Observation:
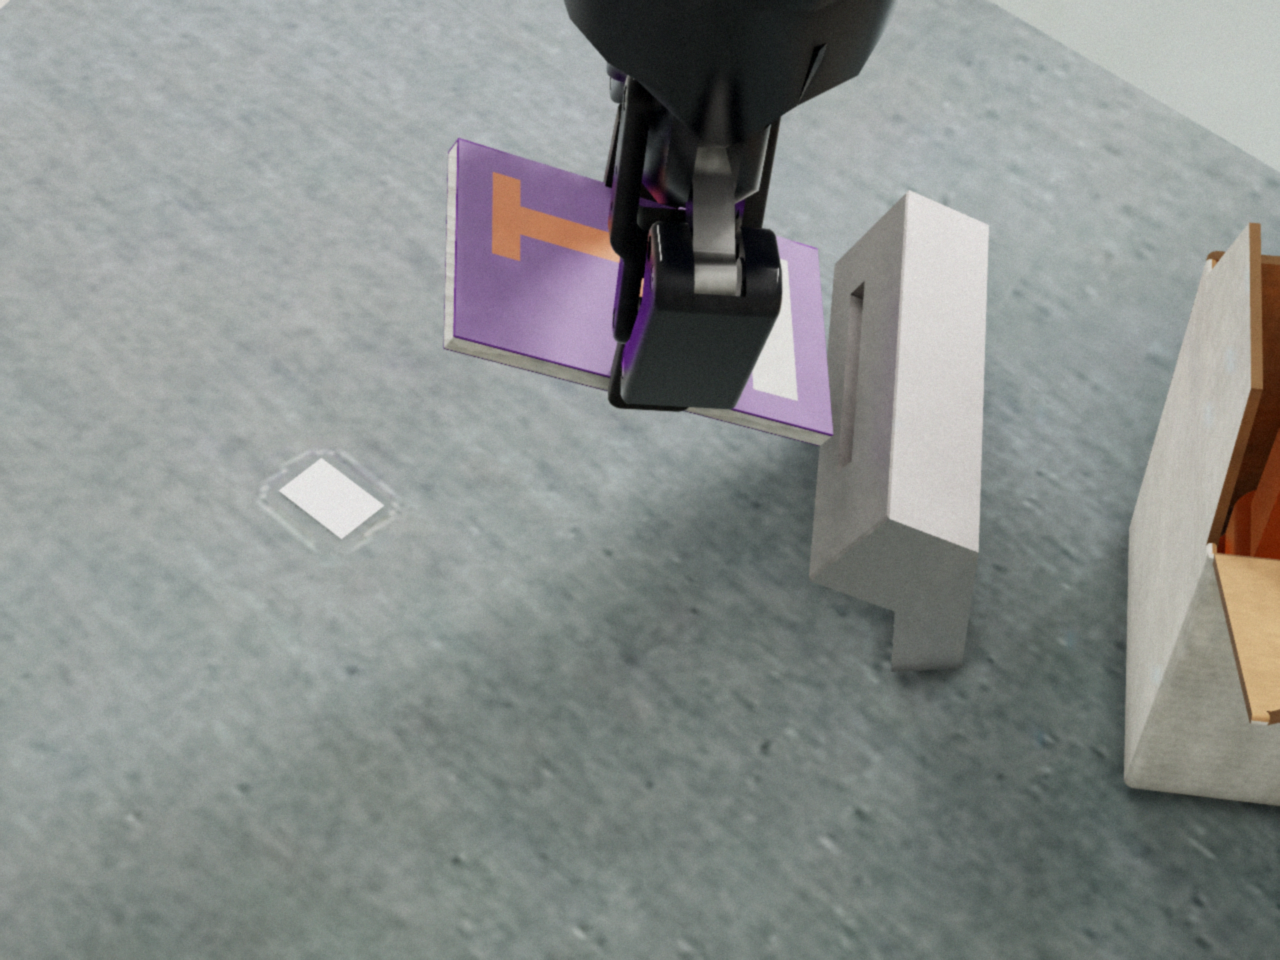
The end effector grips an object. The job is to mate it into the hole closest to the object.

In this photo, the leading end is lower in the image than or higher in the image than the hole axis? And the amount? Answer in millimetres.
4.3 mm higher

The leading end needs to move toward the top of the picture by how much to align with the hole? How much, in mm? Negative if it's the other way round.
-4.3

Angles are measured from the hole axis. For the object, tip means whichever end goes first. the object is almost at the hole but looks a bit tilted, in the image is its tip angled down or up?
its tip is angled up.

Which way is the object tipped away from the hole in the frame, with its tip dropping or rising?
rising

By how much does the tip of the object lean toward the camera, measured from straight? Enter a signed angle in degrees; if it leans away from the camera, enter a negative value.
-7°

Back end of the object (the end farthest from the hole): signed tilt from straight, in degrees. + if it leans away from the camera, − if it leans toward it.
-7°

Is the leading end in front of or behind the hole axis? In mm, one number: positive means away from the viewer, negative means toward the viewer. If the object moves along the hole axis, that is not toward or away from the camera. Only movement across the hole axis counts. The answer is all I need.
-2.6

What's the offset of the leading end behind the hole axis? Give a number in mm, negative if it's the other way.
-2.6

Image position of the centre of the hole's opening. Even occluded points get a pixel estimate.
(851, 374)

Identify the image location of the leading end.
(819, 345)

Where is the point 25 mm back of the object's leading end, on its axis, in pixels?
(742, 323)

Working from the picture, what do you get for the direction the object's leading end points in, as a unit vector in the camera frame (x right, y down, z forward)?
[0.88, 0.21, 0.43]

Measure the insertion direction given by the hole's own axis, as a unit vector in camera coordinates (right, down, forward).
[0.89, 0.33, 0.32]

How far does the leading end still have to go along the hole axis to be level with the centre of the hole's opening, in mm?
13.5 mm

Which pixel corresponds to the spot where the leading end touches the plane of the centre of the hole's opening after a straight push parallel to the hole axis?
(860, 361)
